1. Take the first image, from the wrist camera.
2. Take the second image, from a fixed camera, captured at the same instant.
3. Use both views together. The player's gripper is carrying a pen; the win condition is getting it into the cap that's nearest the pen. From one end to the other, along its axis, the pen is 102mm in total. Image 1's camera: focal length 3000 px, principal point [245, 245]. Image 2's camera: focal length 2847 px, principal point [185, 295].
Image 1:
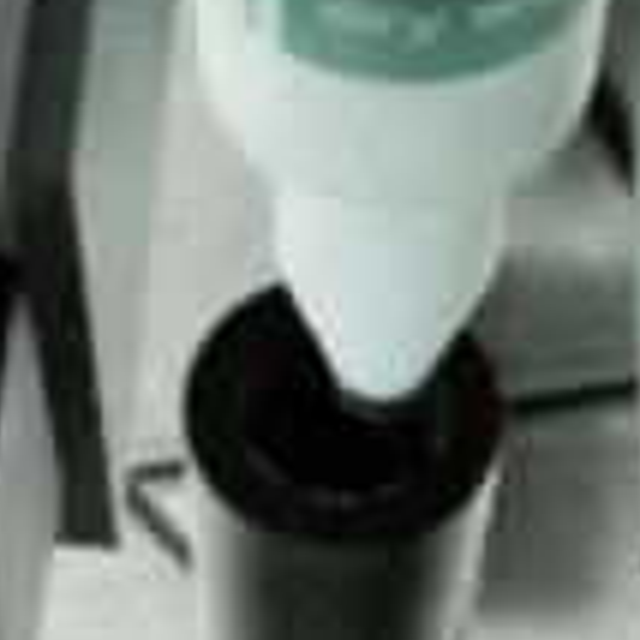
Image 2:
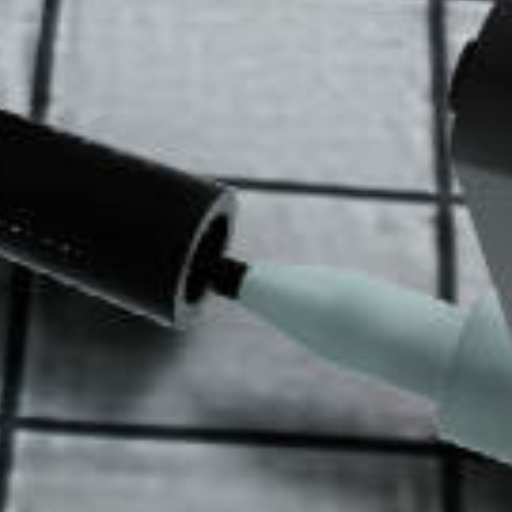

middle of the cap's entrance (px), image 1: [343, 404]
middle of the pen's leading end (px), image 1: [379, 388]
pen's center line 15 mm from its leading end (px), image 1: [388, 217]
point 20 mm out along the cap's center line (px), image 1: [357, 168]
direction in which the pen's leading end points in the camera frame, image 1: [0.01, 0.54, 0.84]
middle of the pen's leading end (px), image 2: [218, 274]
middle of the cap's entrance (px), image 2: [206, 258]
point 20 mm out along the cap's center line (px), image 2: [383, 326]
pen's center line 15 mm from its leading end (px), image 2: [352, 322]
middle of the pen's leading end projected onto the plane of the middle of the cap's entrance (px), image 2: [199, 266]
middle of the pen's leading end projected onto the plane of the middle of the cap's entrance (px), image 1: [377, 411]

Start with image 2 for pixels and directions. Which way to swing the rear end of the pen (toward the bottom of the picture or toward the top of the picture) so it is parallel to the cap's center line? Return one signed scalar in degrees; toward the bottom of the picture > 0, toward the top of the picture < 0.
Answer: 1

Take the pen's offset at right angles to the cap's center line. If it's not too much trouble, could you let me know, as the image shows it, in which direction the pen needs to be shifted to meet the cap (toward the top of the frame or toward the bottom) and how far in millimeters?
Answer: Toward the top of the frame, 1.0 mm

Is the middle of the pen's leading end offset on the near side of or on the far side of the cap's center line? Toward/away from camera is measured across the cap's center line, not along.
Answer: near side

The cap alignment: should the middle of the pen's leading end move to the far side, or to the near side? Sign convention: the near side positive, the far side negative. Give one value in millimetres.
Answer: -1.4

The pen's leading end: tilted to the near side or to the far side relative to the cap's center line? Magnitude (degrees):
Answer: 0 deg
